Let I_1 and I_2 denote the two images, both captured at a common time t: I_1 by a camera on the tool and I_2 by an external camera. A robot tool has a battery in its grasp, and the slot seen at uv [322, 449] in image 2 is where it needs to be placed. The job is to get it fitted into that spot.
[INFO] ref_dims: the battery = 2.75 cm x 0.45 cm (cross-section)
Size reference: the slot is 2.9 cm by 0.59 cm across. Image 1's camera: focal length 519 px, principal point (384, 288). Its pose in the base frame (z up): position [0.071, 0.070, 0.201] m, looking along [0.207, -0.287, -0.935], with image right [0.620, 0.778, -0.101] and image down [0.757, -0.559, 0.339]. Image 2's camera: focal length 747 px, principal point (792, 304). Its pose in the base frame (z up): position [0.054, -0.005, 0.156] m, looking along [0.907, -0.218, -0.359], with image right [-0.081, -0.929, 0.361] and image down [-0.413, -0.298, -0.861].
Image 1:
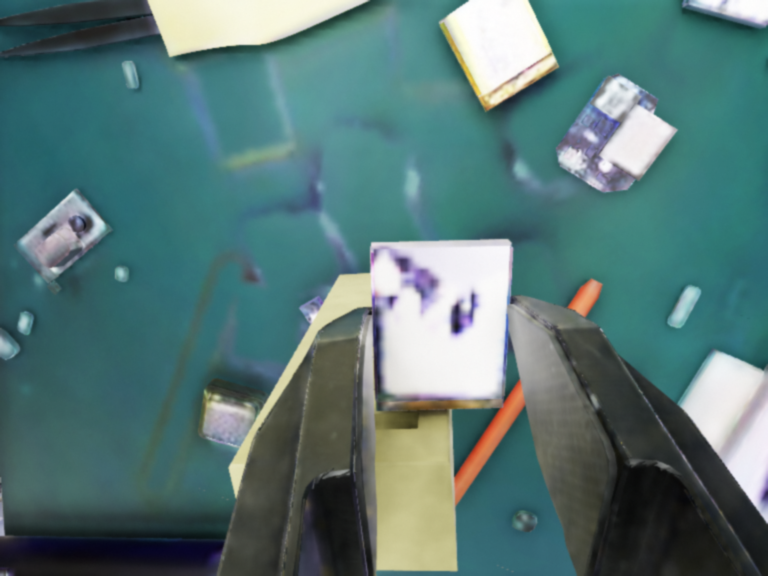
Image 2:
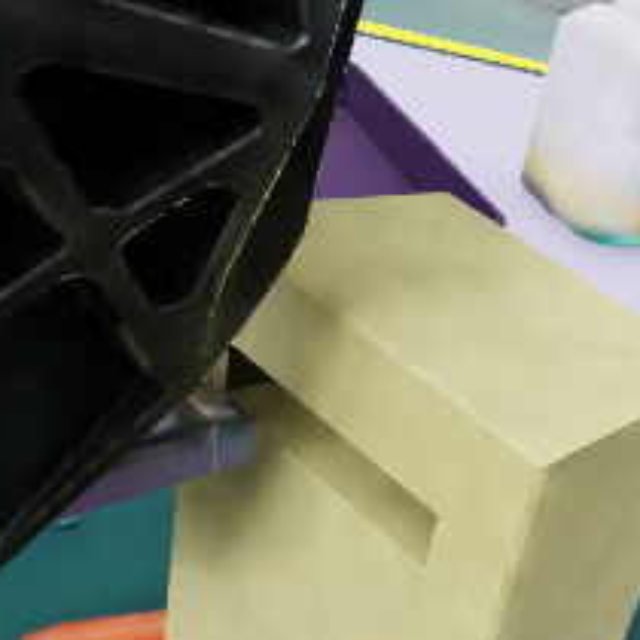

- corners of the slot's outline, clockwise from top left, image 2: (229, 341), (438, 515), (425, 568), (224, 393)
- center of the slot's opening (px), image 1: (351, 422)
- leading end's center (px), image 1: (438, 405)
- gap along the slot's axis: 1.7 mm
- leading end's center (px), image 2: (178, 376)
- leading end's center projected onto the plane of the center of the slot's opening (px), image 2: (198, 372)
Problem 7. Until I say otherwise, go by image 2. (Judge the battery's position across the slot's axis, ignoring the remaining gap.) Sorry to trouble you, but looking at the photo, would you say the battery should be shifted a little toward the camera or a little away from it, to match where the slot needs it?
toward
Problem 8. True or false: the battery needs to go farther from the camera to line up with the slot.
False
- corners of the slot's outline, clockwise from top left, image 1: (291, 415), (418, 412), (417, 428), (283, 431)
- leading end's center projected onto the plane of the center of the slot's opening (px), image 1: (438, 411)
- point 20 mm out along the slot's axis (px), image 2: (20, 557)
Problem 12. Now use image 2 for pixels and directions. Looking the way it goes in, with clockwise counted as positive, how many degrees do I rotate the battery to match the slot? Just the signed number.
+7
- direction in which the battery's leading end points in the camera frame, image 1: [0.02, 0.95, 0.32]
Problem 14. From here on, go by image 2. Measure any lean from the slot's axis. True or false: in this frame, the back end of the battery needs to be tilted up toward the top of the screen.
False
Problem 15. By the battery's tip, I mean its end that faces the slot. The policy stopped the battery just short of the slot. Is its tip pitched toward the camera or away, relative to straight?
Its tip is pitched toward the camera.
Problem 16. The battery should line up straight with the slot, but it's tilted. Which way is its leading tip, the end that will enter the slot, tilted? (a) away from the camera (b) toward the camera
b
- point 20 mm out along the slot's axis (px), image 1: (340, 338)
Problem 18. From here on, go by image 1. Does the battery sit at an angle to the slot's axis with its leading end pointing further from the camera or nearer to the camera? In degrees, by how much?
nearer, 1 deg
